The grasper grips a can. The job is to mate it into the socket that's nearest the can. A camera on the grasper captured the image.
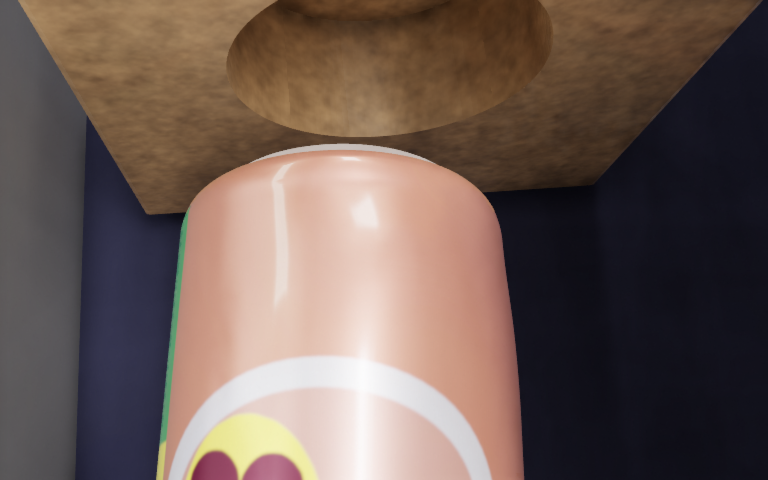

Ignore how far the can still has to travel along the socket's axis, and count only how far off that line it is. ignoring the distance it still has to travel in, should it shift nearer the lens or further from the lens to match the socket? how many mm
nearer the lens, 6 mm
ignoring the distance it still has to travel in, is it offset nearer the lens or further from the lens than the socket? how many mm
further from the lens, 6 mm
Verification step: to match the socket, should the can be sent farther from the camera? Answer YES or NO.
NO
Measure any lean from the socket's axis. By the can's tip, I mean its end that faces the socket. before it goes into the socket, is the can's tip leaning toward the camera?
no
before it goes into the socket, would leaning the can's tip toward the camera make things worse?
no
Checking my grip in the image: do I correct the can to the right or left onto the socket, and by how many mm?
Right, 13 mm
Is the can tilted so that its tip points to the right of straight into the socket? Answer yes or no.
yes
